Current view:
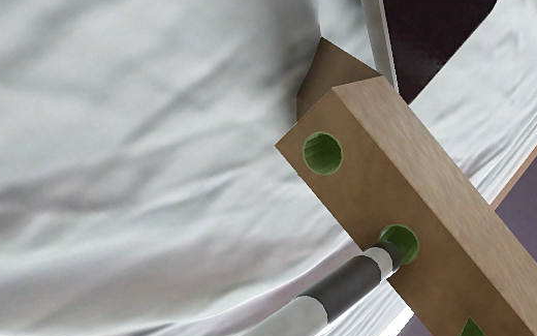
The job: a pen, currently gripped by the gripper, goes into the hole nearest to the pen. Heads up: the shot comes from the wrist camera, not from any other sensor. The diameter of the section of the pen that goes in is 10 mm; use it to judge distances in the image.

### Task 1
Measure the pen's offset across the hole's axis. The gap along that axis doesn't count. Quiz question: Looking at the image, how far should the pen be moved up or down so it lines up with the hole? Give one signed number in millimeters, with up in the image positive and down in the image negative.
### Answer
+2.7 mm
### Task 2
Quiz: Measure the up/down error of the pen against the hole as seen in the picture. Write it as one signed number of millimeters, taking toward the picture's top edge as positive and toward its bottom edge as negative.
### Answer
-2.7 mm
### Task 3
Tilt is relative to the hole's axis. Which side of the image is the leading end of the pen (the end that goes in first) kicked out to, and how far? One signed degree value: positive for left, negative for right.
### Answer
-3°
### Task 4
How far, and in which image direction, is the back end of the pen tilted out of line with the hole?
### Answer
3° to the left
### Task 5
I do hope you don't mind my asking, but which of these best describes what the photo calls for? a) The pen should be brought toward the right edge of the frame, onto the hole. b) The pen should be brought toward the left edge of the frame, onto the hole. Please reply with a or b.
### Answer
a
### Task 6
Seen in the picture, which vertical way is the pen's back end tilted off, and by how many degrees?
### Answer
Up, 5°
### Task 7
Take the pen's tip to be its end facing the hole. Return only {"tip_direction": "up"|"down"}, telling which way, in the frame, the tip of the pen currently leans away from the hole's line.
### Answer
{"tip_direction": "down"}
